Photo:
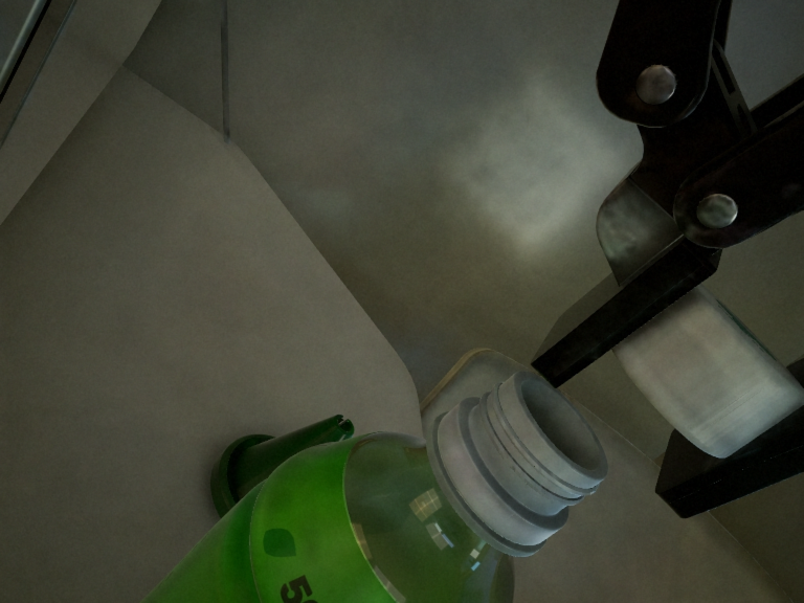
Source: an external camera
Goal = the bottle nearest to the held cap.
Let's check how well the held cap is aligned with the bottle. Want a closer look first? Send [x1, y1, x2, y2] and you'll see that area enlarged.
[460, 263, 800, 603]
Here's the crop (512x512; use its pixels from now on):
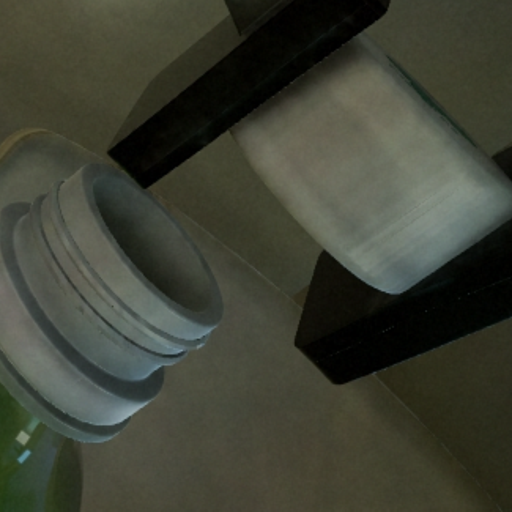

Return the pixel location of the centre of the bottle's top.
(153, 239)

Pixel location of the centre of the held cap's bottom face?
(304, 192)

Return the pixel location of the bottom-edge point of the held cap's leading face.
(397, 295)

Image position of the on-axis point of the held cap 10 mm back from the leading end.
(373, 139)

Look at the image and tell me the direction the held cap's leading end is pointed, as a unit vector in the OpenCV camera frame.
[-0.64, 0.66, 0.38]

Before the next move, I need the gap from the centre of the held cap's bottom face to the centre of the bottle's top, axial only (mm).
17.8

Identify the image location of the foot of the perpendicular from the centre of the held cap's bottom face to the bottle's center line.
(263, 152)

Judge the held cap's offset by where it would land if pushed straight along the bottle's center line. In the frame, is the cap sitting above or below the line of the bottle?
Below

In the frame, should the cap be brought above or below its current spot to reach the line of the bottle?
Above

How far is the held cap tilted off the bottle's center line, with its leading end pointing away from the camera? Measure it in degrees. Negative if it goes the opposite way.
0

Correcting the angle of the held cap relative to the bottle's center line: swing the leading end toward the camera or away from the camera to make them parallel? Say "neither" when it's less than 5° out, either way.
neither

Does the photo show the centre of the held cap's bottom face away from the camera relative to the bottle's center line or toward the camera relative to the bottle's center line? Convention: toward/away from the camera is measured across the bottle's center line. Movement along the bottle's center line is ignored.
away

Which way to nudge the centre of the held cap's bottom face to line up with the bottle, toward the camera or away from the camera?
toward

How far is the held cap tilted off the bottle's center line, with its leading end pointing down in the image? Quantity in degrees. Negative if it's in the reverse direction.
0

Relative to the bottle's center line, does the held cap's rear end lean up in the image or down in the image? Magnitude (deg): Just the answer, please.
0°
